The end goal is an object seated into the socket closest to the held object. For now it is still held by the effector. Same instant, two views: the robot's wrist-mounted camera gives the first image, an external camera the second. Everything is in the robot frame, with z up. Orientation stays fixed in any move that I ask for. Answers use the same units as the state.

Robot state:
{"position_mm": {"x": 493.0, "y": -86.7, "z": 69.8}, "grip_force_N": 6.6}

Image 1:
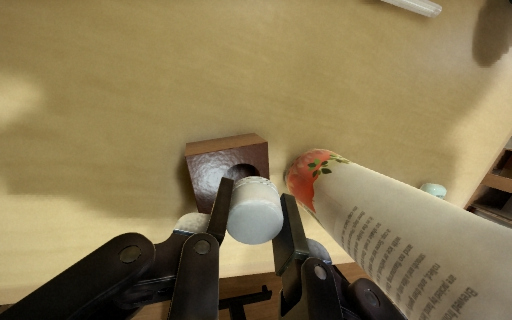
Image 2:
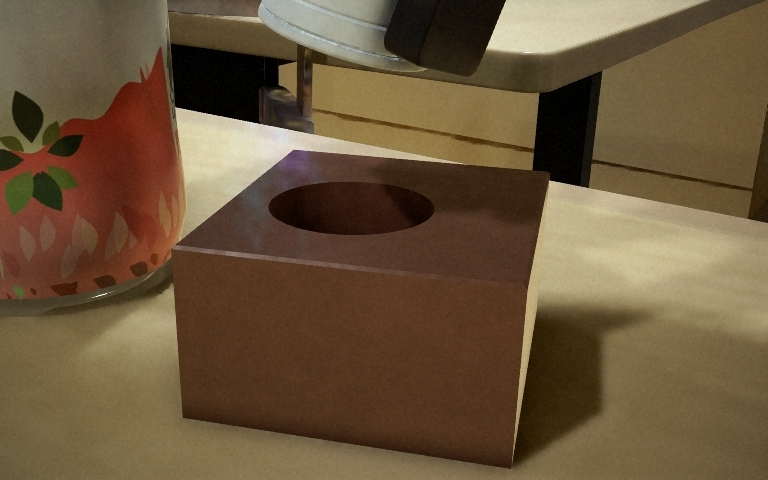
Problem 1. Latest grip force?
6.6 N
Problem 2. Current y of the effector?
-86.7
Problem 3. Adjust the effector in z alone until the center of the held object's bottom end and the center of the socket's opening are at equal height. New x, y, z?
{"x": 493.0, "y": -86.7, "z": 36.8}
